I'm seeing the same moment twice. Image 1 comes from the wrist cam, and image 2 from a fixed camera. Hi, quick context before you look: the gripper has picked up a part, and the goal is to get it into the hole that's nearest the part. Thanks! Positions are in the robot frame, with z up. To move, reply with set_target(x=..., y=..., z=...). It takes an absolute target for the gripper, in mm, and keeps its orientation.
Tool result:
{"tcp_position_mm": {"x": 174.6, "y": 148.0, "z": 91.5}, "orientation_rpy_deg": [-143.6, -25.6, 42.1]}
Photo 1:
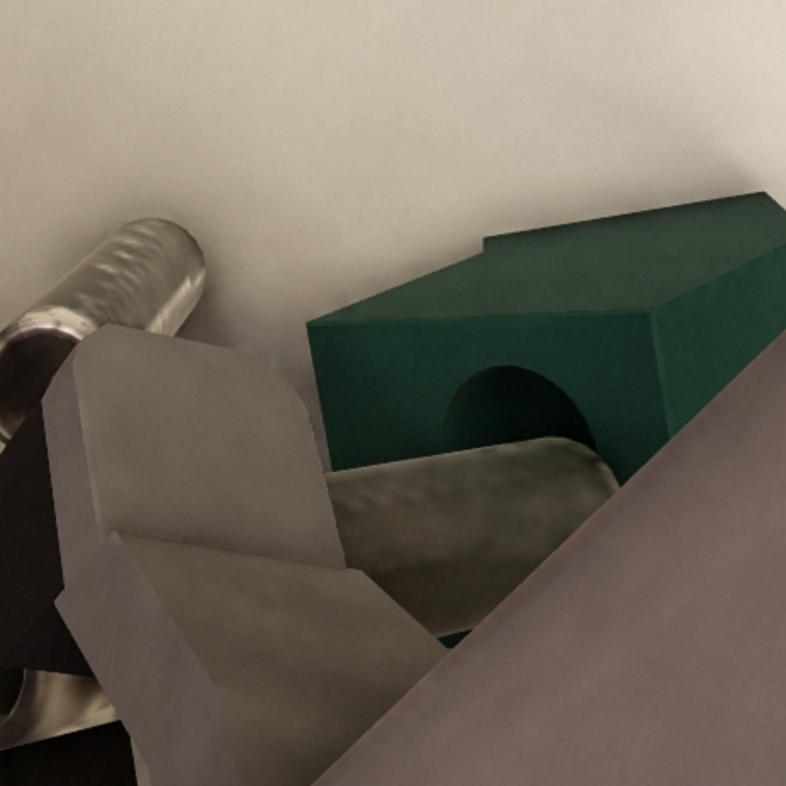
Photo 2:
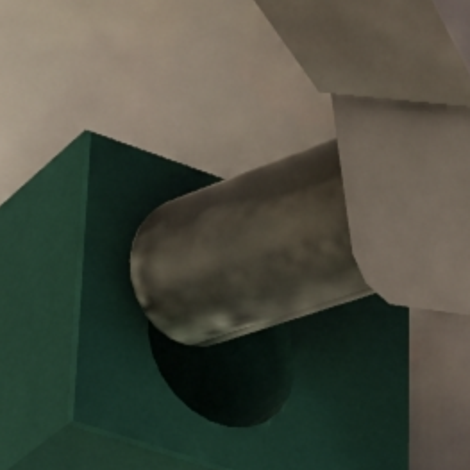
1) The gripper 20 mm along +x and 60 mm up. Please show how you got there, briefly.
Now at {"x": 174.6, "y": 148.0, "z": 91.5}
Move by {"x": 20.0, "y": 0.0, "z": 60.0}
x: 174.6 + 20.0 = 194.6
y: 148.0 + 0.0 = 148.0
z: 91.5 + 60.0 = 151.5
Final answer: set_target(x=194.6, y=148.0, z=151.5)
